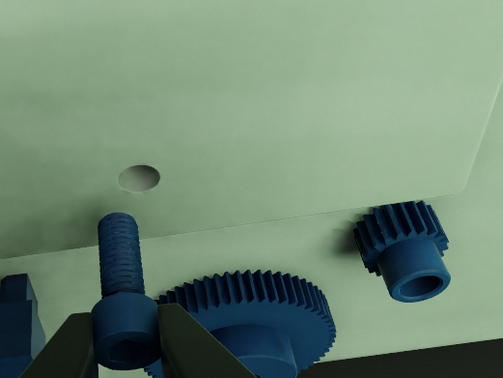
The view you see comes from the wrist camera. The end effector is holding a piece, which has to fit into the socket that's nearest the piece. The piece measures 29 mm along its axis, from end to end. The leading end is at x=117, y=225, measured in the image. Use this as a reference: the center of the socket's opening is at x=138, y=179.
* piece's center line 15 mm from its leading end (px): x=123, y=286
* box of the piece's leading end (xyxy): [97, 212, 137, 238]
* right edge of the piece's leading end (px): x=137, y=223
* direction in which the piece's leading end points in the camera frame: [-0.08, -0.64, 0.76]
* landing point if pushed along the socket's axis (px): x=113, y=181

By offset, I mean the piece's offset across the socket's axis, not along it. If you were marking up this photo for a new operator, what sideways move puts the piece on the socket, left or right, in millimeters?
Right, 5 mm

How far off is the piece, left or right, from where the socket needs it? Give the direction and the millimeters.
5 mm left

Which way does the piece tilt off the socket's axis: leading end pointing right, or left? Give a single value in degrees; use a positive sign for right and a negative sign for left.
0

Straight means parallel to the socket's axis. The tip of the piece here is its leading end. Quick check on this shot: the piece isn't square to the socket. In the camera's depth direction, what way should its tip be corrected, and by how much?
Toward the camera, 5°

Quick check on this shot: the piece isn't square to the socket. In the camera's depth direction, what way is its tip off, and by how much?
Away from the camera, 5°
